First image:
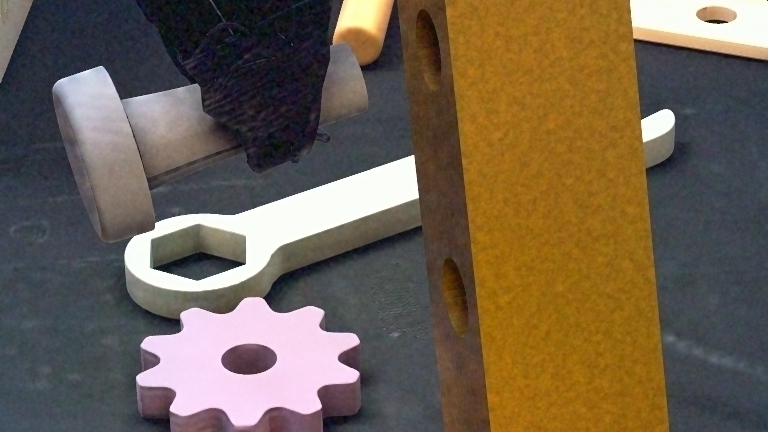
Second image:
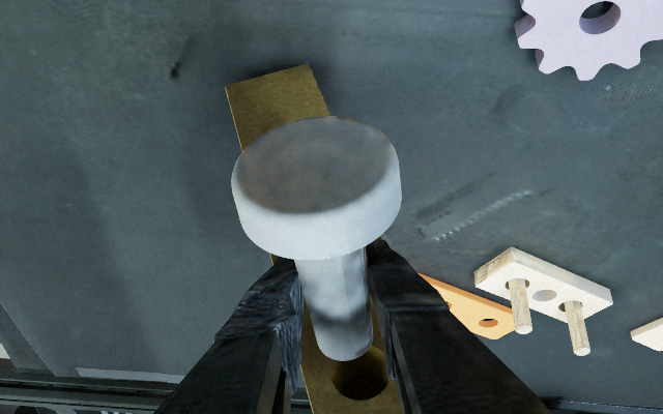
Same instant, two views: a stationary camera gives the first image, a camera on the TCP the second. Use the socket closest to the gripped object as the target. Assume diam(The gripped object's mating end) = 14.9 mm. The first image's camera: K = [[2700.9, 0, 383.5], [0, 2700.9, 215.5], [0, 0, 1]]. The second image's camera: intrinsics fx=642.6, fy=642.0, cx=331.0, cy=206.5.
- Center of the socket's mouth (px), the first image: (428, 49)
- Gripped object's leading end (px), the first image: (356, 76)
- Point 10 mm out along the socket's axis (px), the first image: (378, 57)
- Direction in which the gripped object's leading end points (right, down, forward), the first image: [0.93, -0.30, 0.19]
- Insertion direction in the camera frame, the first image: [0.95, -0.17, 0.25]
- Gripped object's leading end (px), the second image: (345, 337)
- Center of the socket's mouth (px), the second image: (360, 371)
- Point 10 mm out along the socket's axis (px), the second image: (357, 354)
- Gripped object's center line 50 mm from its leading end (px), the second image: (317, 184)
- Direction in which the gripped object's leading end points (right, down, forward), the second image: [0.12, 0.73, 0.67]
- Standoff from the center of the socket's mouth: 15 mm
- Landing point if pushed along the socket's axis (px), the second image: (350, 364)
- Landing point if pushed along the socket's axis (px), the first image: (432, 63)
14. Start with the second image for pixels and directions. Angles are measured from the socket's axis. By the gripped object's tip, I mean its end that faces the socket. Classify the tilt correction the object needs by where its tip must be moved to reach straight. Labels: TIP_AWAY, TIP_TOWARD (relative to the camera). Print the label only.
TIP_AWAY
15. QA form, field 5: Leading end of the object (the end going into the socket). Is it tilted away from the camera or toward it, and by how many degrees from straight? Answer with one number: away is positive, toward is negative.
-9°
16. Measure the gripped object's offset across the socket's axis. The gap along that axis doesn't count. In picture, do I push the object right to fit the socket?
Yes
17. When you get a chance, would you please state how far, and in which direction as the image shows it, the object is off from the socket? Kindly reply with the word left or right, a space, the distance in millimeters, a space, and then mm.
left 2 mm
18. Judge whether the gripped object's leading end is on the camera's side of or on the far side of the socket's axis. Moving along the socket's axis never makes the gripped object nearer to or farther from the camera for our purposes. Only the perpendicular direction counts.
Far side
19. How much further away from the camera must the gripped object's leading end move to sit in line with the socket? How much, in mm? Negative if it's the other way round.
-2
